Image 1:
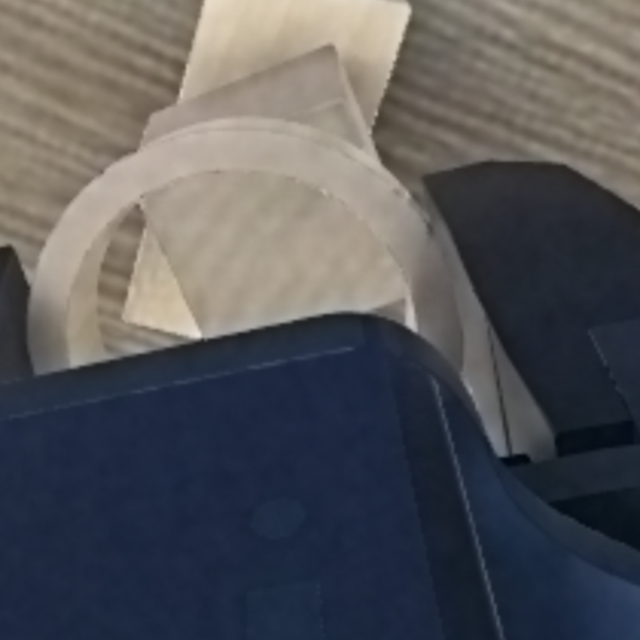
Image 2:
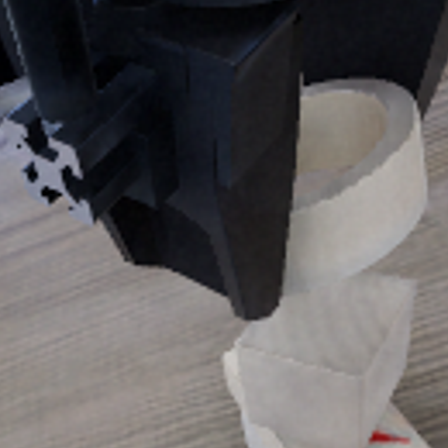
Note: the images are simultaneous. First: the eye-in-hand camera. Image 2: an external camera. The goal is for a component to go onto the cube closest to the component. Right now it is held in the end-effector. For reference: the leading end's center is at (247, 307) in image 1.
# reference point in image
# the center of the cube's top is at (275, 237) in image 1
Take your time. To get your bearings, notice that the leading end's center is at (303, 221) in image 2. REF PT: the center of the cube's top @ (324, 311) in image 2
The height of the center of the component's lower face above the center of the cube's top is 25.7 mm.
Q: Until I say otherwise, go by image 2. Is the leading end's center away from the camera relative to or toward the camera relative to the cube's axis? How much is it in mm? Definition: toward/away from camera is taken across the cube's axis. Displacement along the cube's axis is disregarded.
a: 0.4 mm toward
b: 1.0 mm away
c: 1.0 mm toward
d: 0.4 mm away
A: c
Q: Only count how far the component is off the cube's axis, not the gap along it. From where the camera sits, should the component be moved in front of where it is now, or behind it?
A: behind
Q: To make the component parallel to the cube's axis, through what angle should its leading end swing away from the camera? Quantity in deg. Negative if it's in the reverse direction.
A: 6.5
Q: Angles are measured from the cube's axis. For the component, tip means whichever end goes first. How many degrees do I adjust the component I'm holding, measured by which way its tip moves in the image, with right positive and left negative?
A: -10.6°
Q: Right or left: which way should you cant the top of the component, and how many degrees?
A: Right, 10.6 degrees
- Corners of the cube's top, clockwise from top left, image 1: (125, 177), (349, 92), (424, 295), (208, 366)
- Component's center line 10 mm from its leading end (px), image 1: (241, 329)
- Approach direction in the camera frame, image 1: [0.13, -0.39, 0.91]
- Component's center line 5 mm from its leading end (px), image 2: (297, 198)
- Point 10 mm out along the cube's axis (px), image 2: (324, 277)
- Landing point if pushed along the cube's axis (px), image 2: (307, 316)
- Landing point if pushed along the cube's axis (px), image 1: (250, 224)
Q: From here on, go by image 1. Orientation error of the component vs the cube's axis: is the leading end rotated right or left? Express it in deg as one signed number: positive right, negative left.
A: 3.0
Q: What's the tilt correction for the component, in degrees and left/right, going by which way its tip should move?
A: 3.0° left
